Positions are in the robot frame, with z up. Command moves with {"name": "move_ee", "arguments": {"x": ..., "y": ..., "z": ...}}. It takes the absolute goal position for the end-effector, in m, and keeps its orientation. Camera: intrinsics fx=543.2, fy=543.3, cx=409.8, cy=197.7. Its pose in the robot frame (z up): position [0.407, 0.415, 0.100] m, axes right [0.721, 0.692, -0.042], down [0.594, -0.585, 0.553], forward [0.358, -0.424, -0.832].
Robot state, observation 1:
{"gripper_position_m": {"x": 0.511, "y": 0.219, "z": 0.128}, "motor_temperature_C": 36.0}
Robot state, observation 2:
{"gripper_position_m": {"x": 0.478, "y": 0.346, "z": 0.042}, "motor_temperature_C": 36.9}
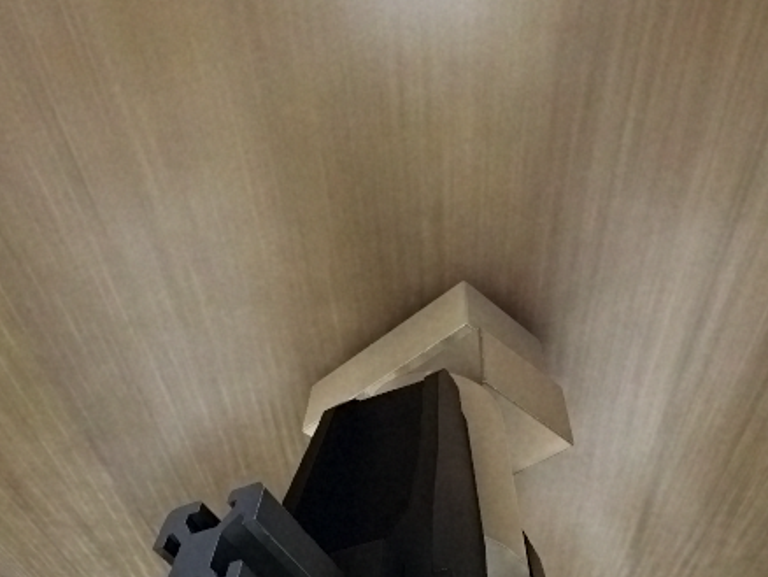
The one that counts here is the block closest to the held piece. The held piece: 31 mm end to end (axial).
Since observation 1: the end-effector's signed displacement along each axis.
{"x": -0.033, "y": 0.127, "z": -0.086}

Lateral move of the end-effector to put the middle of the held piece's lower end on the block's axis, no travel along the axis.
{"name": "move_ee", "arguments": {"x": 0.493, "y": 0.330, "z": 0.042}}

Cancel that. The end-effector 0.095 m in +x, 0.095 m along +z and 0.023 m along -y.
{"name": "move_ee", "arguments": {"x": 0.573, "y": 0.323, "z": 0.137}}
